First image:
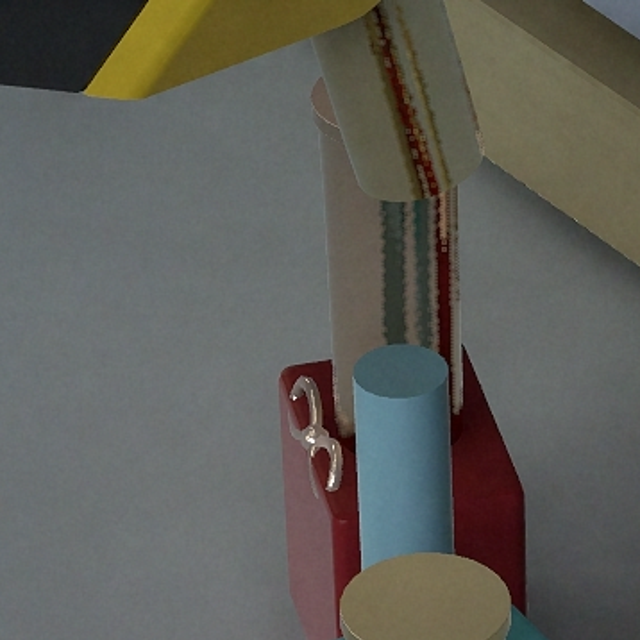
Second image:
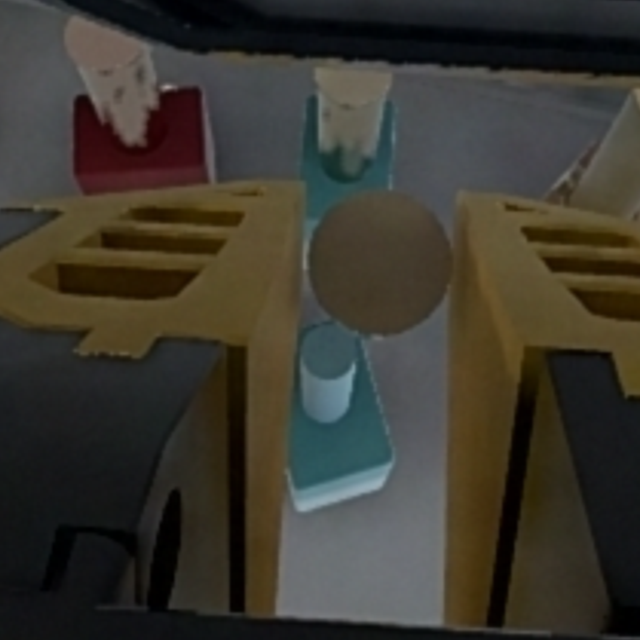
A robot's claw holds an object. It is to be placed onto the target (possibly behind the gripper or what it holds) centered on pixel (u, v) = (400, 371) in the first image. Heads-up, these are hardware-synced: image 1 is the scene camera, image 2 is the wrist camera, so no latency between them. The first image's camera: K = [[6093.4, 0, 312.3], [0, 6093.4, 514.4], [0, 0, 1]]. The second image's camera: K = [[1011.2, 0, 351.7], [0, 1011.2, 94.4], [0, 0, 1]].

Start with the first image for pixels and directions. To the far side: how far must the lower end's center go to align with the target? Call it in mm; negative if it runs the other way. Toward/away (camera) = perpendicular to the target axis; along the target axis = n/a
4.8

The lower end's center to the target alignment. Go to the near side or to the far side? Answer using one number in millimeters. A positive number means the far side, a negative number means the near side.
4.8

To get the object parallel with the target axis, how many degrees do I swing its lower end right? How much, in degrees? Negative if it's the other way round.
-12.7

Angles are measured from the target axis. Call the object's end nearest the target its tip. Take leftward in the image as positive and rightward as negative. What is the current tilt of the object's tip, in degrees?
-12.7°
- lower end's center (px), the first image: (420, 161)
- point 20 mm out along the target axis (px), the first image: (393, 198)
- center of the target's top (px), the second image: (328, 352)
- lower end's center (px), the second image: (369, 295)
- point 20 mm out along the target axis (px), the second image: (331, 318)
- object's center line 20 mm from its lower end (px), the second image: (373, 282)
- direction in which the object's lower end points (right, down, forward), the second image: [-0.01, 0.27, 0.96]
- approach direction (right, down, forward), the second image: [-0.04, 0.47, 0.88]
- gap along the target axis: 27.2 mm
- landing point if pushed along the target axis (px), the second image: (360, 343)
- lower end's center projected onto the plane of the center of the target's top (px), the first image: (429, 398)

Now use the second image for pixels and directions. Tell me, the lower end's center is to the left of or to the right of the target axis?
right
